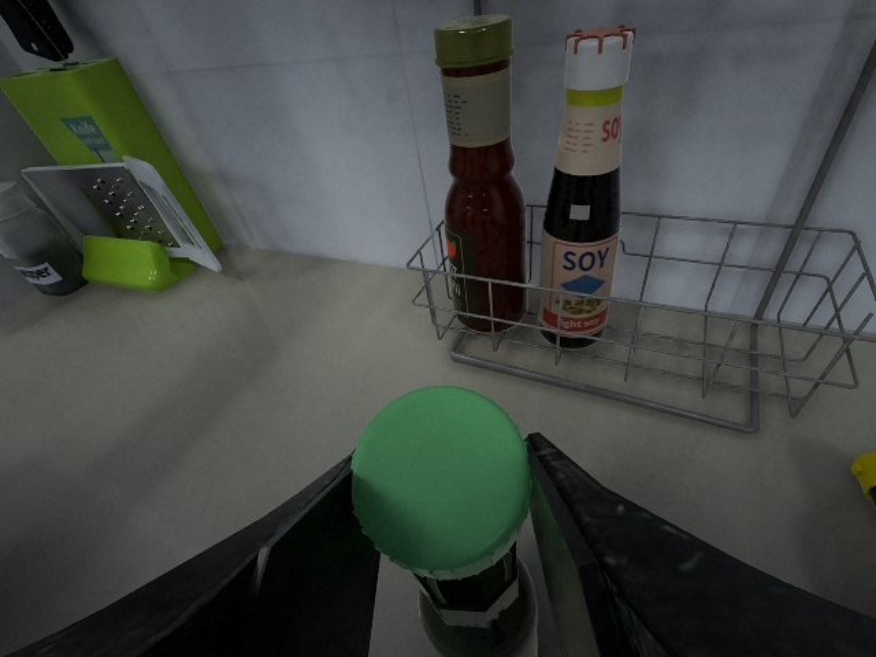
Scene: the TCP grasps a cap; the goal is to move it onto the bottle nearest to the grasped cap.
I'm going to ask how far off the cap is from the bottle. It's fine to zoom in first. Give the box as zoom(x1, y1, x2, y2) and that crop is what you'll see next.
zoom(350, 377, 630, 657)
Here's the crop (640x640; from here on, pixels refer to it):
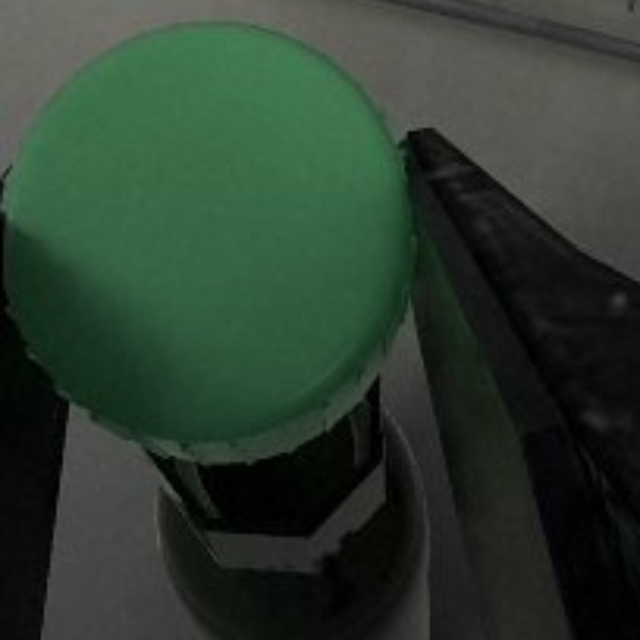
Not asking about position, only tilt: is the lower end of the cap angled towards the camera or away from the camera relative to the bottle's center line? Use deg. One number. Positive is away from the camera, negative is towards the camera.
13
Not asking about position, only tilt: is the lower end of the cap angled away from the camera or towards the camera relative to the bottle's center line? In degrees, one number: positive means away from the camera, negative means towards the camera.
13
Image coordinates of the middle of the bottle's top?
(263, 400)
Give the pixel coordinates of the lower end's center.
(221, 255)
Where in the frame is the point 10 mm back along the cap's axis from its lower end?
(209, 228)
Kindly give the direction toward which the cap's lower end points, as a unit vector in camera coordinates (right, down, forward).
[0.13, 0.56, 0.82]
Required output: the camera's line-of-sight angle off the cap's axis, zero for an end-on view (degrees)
15
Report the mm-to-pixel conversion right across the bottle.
8.1
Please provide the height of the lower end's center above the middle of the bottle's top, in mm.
36.9
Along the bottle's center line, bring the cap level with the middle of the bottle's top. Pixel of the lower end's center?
(259, 399)
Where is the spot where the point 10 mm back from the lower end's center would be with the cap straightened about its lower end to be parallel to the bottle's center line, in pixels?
(208, 203)
